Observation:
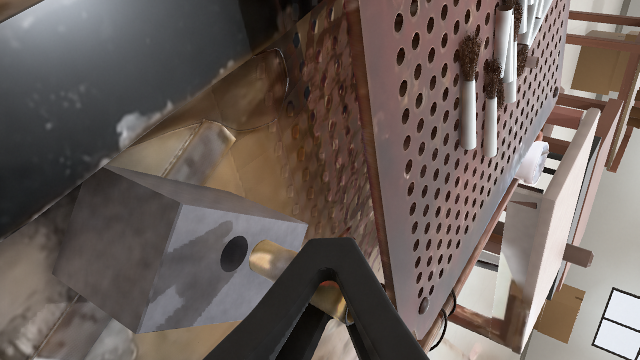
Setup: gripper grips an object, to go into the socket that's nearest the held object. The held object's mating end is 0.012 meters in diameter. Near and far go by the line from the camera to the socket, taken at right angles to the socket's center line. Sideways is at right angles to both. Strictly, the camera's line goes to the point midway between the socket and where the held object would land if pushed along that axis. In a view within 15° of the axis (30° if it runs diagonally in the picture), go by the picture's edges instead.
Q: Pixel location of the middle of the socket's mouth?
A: (234, 254)
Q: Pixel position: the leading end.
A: (259, 254)
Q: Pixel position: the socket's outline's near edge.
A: (223, 248)
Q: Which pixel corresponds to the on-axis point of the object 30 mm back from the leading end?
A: (335, 292)
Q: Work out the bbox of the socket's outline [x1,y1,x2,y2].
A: [220, 235, 247, 272]
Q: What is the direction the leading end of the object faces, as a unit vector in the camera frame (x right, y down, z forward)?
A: [-0.81, -0.30, 0.51]
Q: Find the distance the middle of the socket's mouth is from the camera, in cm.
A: 16.8 cm
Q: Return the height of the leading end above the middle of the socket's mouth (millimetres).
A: 8 mm
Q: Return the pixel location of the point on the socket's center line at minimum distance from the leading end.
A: (252, 262)
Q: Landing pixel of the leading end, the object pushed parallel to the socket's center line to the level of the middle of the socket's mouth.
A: (241, 246)
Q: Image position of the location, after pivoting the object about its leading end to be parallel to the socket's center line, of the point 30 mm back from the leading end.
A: (335, 291)
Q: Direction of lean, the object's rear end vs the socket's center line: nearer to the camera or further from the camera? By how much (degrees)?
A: Further, 1°
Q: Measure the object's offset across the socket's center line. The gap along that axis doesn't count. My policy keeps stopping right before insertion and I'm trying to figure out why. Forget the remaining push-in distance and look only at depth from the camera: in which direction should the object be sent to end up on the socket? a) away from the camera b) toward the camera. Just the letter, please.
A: b
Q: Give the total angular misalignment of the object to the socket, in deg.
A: 1°
